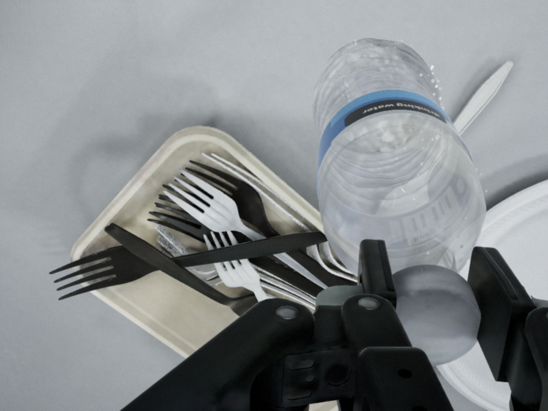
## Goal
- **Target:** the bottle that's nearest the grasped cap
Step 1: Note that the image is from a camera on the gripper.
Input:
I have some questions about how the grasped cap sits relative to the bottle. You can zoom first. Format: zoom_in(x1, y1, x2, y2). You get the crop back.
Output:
zoom_in(330, 220, 480, 370)
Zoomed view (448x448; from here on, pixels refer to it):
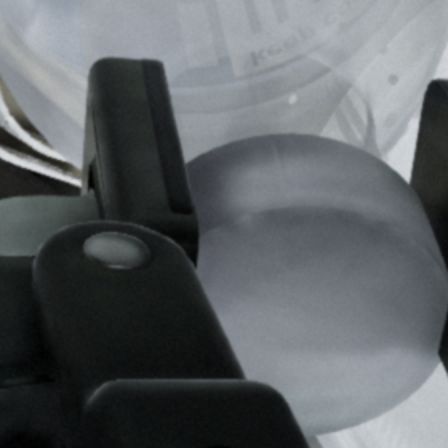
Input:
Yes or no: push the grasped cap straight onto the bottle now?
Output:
No. Move the grasped cap 5 mm toward the viewer. Then guide it straight on.
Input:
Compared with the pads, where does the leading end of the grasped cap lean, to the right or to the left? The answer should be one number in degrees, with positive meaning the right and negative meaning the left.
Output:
-1
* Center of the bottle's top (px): (265, 202)
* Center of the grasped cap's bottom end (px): (276, 247)
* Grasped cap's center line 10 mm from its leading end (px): (292, 315)
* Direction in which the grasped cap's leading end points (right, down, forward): [0.08, -0.49, 0.87]
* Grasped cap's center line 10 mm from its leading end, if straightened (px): (292, 314)
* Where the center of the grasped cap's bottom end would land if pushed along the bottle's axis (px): (275, 241)
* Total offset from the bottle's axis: 5 mm
